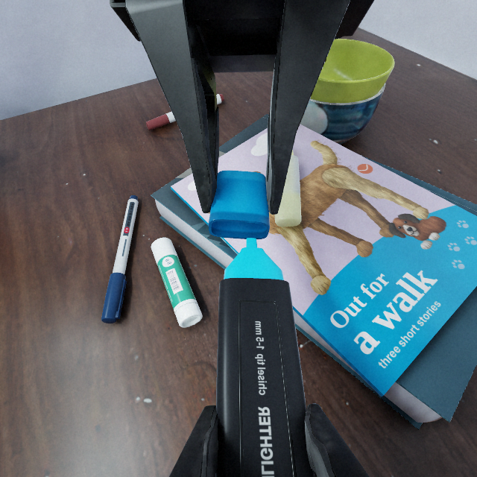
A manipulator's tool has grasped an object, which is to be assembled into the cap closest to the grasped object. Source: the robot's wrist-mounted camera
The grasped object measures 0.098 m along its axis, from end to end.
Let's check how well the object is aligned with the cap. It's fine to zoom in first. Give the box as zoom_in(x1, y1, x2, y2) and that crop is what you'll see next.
zoom_in(190, 190, 340, 340)
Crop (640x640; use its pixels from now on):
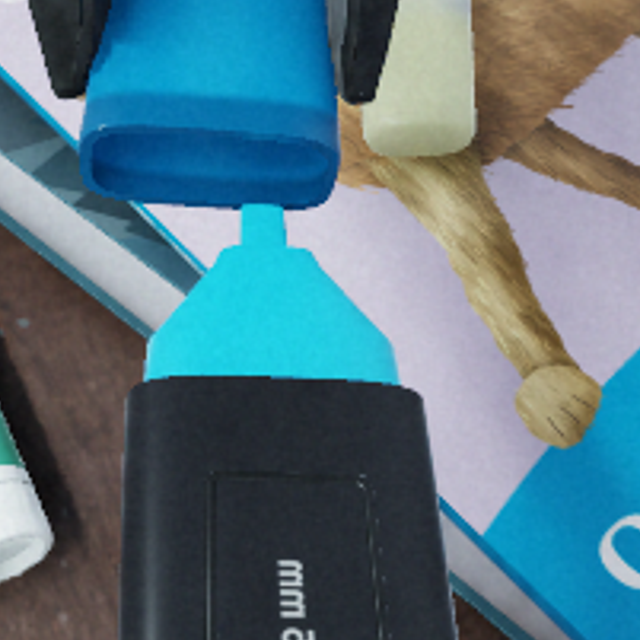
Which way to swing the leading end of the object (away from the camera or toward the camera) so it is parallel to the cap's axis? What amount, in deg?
Toward, 5 degrees
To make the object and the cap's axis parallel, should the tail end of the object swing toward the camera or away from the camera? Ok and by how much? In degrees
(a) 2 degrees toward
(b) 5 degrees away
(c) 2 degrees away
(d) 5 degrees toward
b
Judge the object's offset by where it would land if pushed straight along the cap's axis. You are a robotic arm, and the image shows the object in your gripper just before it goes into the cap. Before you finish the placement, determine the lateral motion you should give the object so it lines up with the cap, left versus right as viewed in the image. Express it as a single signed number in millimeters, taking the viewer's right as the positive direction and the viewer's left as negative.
-5.6 mm
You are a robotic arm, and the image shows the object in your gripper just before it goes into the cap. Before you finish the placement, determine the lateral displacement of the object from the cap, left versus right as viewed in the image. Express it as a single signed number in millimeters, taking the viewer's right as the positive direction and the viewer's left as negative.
+5.6 mm
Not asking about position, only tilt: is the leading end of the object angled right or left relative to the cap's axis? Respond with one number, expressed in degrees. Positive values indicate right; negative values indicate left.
-3
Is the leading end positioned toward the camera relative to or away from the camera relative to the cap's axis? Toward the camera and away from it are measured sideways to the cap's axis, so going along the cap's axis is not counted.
Away
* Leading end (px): x=261, y=206
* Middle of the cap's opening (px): x=208, y=170
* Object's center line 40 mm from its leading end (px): x=280, y=569
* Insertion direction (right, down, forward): [0.04, -0.81, 0.58]
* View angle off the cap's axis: 53 degrees
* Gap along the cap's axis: 0.0019 m
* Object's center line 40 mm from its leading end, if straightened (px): x=255, y=585
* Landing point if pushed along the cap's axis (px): x=261, y=191
